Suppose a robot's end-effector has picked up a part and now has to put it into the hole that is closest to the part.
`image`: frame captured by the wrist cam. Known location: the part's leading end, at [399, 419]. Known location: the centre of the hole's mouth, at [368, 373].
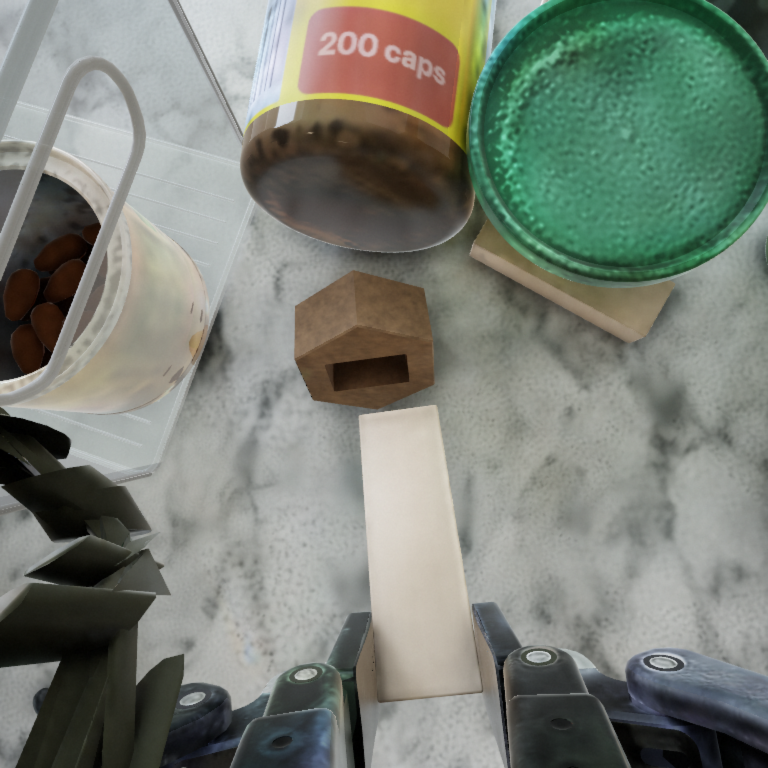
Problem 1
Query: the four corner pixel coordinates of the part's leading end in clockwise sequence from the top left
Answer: [358, 414], [436, 403], [438, 424], [365, 434]
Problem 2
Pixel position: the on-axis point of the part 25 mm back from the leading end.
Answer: [408, 494]
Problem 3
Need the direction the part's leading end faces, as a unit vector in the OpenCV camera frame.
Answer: [-0.09, -0.85, 0.53]
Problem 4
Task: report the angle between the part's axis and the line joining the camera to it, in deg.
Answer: 62.6°
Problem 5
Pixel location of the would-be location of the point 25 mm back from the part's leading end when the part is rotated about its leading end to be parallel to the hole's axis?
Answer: [408, 494]
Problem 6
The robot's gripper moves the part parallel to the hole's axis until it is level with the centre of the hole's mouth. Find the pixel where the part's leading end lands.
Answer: [394, 373]
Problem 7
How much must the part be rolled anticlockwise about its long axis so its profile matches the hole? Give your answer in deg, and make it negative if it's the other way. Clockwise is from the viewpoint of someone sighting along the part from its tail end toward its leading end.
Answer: -1.2
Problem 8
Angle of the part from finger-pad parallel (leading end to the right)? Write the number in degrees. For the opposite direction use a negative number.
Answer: -1.3
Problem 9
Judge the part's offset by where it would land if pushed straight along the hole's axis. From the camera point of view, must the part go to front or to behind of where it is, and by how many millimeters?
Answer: To front, 2 mm
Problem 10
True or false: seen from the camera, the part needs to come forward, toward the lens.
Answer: True
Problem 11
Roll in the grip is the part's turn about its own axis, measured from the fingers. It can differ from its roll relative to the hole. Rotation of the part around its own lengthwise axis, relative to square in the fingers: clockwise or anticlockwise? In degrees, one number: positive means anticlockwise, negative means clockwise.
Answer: 1.6
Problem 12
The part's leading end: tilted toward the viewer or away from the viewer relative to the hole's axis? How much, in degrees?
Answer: toward, 0.7°
